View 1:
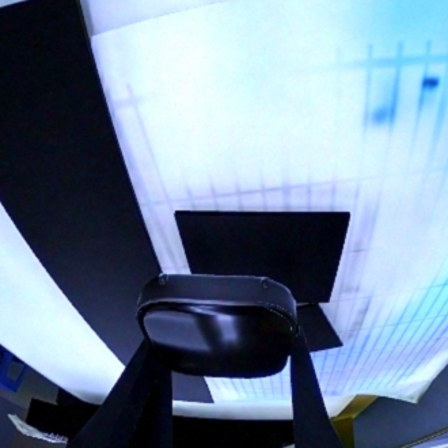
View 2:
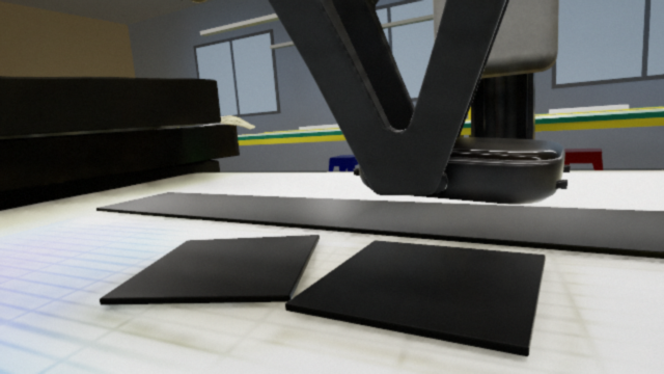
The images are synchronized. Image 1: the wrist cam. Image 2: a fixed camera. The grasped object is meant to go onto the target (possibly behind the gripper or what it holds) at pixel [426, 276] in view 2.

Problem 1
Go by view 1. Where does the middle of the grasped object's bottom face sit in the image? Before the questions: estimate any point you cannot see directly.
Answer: (220, 314)
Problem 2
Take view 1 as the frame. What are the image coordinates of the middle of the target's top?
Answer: (264, 267)
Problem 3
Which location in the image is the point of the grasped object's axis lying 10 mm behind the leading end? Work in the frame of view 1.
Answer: (217, 344)
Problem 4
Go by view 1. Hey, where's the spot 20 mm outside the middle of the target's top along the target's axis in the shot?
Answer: (263, 320)
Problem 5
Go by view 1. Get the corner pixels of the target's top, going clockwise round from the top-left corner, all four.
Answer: (172, 214), (357, 214), (329, 303), (195, 302)
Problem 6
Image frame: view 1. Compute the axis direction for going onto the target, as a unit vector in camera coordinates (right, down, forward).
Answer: [0.06, -0.69, 0.72]
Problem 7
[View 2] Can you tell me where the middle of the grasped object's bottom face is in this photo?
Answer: (458, 188)
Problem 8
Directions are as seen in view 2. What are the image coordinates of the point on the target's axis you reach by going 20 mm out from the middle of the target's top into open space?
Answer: (423, 201)
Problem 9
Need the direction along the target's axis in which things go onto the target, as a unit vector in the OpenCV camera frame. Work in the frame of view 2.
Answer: [0.07, 0.98, 0.16]
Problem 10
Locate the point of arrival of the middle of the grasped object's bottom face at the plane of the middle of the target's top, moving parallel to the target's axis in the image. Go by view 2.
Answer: (460, 262)
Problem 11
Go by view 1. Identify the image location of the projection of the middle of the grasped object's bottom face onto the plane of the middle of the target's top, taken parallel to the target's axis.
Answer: (225, 257)
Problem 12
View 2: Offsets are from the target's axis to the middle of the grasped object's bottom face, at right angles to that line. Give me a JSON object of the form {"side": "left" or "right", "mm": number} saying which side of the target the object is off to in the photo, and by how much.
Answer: {"side": "right", "mm": 9.0}
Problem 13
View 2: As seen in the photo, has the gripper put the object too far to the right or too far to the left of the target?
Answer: It has put it too far to the right.
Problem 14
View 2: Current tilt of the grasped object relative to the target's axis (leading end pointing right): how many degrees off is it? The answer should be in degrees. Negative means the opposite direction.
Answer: -3
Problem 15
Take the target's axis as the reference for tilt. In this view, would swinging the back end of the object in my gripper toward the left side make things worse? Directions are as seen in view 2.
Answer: No
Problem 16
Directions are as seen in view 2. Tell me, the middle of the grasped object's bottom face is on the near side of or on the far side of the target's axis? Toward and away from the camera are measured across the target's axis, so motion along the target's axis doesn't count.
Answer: Far side
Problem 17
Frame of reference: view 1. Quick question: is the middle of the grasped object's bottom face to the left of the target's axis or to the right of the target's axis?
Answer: Left
